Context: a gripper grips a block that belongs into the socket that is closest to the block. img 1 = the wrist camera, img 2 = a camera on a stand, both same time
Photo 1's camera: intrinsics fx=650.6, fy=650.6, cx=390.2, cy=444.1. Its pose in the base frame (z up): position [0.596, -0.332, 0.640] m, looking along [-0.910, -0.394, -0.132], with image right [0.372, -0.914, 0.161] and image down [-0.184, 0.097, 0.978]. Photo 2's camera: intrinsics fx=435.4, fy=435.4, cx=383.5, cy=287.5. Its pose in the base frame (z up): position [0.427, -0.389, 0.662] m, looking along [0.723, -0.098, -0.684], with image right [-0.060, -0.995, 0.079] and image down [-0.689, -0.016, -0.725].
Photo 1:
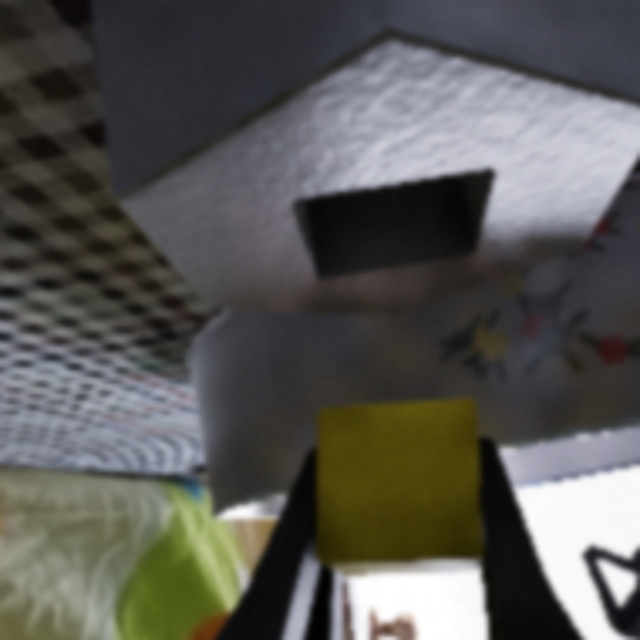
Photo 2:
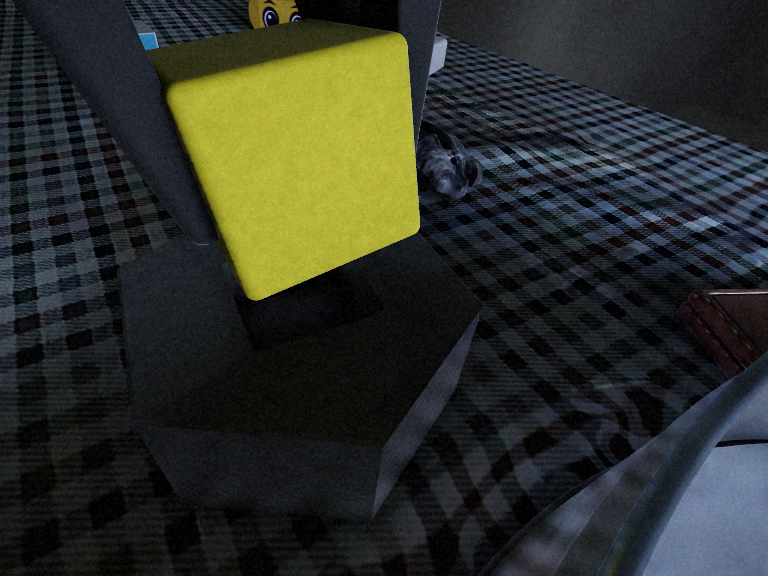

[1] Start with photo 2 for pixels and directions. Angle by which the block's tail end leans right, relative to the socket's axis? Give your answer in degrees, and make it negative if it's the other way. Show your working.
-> Leading end at (306, 229)
20 mm back along its center line: (274, 100)
If it were straight, that would be at (300, 104)
The difference has a component of 25.5 px left
At about 7.75 px/mm, that's 25.5 / 7.75 = 3.3 mm
Its tail end leans asin(3.3 / 20) = 9° that way, so its leading end points right
Answer: -9
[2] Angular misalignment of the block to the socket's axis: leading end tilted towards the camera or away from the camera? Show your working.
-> If it were straight, the block would be seen about 54° from end-on
It's seen about 60° from end-on
Its tail end leans 60 - 54 = 6° away from the camera, so its leading end points towards the camera
Answer: towards
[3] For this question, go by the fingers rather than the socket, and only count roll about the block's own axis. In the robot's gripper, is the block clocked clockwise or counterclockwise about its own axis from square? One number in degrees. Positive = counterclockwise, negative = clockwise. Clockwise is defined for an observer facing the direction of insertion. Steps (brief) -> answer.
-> Across its leading end, its midline runs from (224, 261) to (378, 202)
Square in the fingers, that would run from (224, 261) to (378, 202)
So it's rolled about 0°
Answer: 0
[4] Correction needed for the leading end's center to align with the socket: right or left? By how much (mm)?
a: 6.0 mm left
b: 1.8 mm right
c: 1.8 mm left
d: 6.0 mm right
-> c
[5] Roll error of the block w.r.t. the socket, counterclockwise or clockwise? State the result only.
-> counterclockwise
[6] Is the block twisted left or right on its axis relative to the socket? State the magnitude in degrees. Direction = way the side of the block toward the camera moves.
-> right, 5 degrees
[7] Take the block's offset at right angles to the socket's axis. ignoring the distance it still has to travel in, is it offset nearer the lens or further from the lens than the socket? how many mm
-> nearer the lens, 18.5 mm
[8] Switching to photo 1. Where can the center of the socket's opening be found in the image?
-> (395, 231)
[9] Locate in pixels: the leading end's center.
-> (402, 424)
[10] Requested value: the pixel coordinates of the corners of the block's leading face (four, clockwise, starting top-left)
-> (315, 405), (476, 394), (474, 439), (344, 447)
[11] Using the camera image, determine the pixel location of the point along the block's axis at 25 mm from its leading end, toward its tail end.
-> (407, 557)
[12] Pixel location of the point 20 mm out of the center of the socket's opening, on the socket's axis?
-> (414, 345)
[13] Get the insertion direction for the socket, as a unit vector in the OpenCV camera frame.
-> [-0.16, -0.98, 0.13]
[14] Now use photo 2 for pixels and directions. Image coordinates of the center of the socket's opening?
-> (300, 285)
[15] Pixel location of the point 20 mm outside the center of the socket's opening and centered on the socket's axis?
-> (295, 215)
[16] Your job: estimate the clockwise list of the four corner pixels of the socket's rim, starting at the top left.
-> (221, 262), (336, 236), (386, 310), (253, 352)
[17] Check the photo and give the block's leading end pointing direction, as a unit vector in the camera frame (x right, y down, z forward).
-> [0.10, 0.77, 0.63]
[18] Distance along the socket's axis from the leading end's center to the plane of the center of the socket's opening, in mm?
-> 29.6 mm
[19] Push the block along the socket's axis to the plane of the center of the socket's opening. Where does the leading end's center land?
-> (312, 345)
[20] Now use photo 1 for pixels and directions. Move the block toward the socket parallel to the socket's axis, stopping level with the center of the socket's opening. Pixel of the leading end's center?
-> (377, 276)
